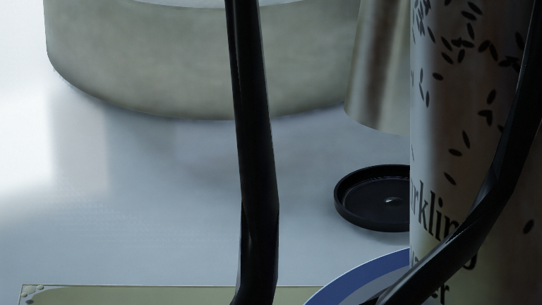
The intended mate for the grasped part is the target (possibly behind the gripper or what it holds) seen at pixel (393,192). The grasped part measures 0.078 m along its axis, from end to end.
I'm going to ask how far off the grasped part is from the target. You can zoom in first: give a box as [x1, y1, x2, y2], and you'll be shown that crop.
[260, 0, 530, 270]
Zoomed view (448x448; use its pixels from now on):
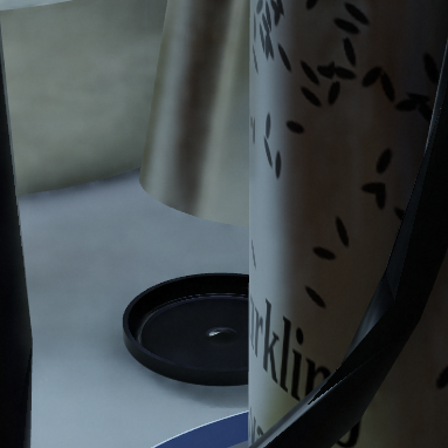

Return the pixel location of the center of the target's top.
(221, 320)

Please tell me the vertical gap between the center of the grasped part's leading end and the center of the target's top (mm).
22.6 mm

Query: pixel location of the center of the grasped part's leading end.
(235, 192)

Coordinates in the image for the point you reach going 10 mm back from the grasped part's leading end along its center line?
(245, 134)

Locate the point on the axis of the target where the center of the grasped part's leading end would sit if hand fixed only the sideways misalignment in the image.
(221, 198)

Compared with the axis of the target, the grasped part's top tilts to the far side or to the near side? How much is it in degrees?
Far side, 8 degrees

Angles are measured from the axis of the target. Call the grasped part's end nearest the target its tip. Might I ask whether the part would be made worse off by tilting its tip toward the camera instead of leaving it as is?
Yes

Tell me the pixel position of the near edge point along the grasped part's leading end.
(237, 225)

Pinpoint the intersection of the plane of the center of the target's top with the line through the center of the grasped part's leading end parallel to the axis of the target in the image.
(235, 314)

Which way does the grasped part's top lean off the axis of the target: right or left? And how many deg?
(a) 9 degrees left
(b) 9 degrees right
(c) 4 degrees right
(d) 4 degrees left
b

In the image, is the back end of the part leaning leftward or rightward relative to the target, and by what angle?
Rightward, 9°

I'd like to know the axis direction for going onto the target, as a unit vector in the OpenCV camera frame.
[0.03, 0.88, 0.47]

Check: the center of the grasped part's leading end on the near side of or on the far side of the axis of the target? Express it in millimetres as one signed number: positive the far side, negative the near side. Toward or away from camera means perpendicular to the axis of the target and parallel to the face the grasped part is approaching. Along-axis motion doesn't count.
+1.9

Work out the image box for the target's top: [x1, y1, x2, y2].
[122, 272, 320, 370]

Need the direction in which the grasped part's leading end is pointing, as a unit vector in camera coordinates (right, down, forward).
[-0.14, 0.93, 0.34]

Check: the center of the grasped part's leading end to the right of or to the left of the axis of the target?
Right

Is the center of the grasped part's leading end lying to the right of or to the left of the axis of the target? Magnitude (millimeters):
Right, 2.2 mm

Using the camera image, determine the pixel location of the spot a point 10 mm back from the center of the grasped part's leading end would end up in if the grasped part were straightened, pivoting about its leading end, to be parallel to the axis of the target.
(235, 137)
